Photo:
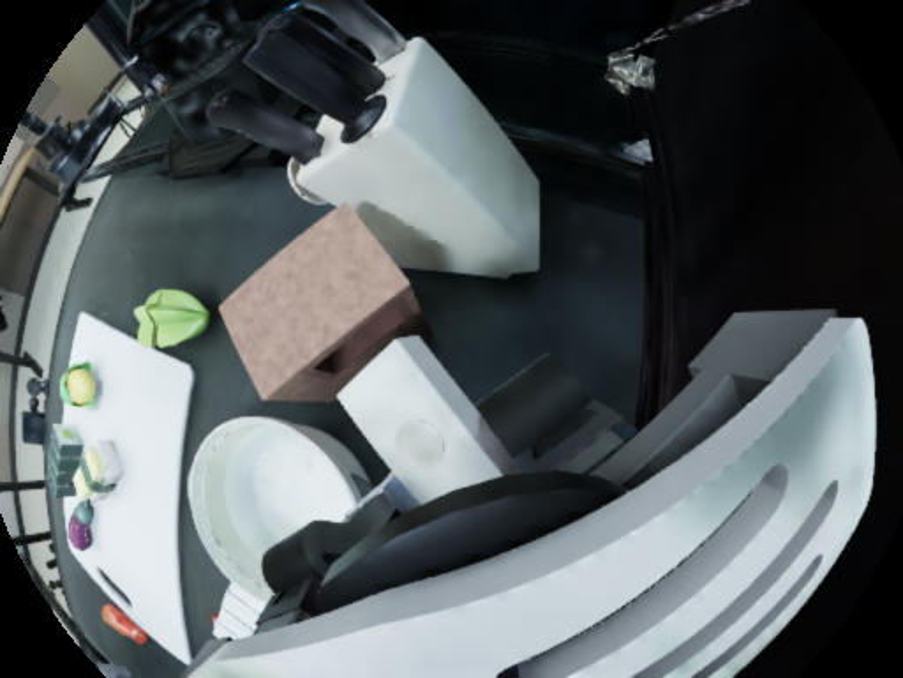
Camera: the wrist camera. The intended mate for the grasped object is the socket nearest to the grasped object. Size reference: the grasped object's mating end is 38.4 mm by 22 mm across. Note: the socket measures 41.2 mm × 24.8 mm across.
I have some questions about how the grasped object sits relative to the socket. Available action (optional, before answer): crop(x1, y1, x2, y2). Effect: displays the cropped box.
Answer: crop(220, 270, 530, 580)
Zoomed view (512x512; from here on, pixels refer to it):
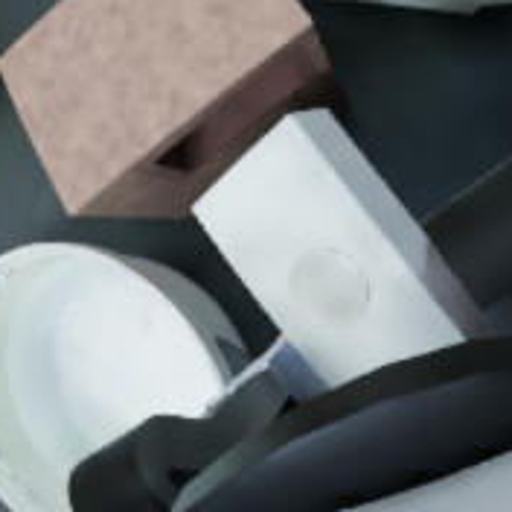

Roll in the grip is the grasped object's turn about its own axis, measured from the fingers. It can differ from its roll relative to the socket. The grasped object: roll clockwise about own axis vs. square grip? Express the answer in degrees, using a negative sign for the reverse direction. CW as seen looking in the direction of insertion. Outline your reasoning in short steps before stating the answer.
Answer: Across its leading end, its midline runs from [212, 199] to [308, 108]
Square in the fingers, that would run from [203, 201] to [315, 109]
So it's rolled about 15° anticlockwise
So: -15

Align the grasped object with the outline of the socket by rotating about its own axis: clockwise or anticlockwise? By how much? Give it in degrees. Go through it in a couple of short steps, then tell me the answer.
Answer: Across its leading end, its midline runs from [212, 199] to [308, 108]
Matched to the socket, that would run from [200, 202] to [316, 110]
So it's rolled about 21° anticlockwise
So: Clockwise, 21 degrees

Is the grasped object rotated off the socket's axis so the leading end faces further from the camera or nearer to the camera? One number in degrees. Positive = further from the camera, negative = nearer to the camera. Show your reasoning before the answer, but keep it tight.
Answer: If it were straight, the grasped object would be seen about 76° from end-on
It's seen about 78° from end-on
Its rear end leans 78 - 76 = 2° further from the camera, so its leading end points nearer to the camera
So: -2

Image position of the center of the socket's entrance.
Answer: [232, 120]

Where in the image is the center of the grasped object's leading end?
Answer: [257, 156]

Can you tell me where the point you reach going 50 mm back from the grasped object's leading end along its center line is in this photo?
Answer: [379, 315]

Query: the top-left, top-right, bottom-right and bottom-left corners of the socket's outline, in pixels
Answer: [151, 163], [287, 57], [304, 82], [189, 172]

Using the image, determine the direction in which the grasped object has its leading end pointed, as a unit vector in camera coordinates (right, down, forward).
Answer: [-0.62, -0.77, 0.14]

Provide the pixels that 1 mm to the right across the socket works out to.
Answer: 3.9

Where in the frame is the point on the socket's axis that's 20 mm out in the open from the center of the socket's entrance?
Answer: [277, 183]

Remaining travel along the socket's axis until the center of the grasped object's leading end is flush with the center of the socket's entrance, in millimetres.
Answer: 11.0 mm

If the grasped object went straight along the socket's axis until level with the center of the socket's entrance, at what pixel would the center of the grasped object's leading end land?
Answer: [233, 122]

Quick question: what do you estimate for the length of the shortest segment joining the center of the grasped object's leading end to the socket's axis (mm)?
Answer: 2.3 mm
